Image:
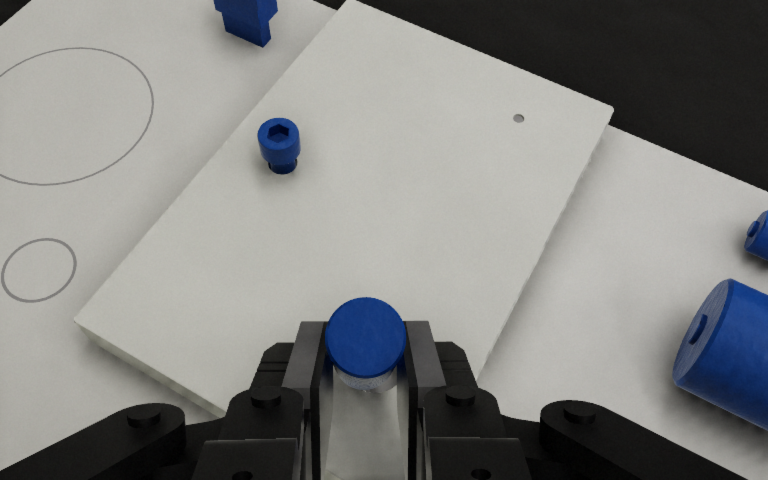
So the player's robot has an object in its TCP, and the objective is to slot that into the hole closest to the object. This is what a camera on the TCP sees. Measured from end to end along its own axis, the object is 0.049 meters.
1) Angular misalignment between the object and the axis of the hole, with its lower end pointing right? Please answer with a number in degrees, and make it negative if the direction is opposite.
-1
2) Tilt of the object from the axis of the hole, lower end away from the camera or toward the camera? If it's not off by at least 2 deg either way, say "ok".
Away
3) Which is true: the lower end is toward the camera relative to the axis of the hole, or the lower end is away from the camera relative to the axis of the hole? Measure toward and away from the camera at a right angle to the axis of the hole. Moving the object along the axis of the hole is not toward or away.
Toward
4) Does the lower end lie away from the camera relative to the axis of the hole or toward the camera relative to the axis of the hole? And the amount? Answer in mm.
Toward, 2 mm
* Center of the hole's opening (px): (374, 361)
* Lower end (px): (364, 358)
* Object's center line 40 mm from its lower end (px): (365, 341)
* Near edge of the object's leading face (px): (363, 390)
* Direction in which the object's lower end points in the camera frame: [-0.03, 0.25, 0.97]
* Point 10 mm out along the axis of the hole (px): (375, 347)
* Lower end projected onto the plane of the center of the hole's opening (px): (364, 367)
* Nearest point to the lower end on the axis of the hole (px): (375, 353)
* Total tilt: 16 deg
